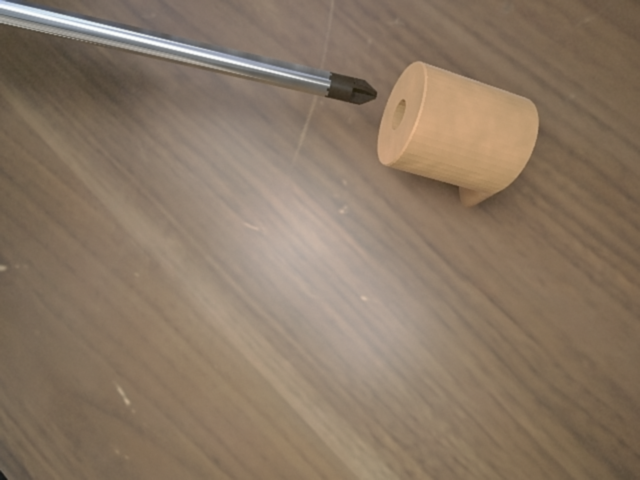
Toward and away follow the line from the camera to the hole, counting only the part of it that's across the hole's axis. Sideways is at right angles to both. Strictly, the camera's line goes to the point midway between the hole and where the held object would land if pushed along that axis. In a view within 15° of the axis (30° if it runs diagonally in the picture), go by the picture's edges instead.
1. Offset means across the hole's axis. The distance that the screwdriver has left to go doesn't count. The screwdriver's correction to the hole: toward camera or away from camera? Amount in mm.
Toward camera, 5.6 mm.

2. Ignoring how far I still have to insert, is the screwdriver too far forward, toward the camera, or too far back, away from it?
It's too far back.

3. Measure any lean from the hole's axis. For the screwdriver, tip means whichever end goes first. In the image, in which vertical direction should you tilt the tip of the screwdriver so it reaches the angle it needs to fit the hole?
Down

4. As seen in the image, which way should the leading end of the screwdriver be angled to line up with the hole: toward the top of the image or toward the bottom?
bottom

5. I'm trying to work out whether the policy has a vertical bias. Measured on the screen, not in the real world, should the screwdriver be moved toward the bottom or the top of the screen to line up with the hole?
Bottom

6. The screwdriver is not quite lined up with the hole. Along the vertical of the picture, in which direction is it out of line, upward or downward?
Upward

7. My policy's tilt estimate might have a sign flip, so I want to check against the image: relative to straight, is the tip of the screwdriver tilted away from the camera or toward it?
The tip is tilted toward the camera.

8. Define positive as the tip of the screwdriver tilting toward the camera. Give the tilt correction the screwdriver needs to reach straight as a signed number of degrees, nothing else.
-5
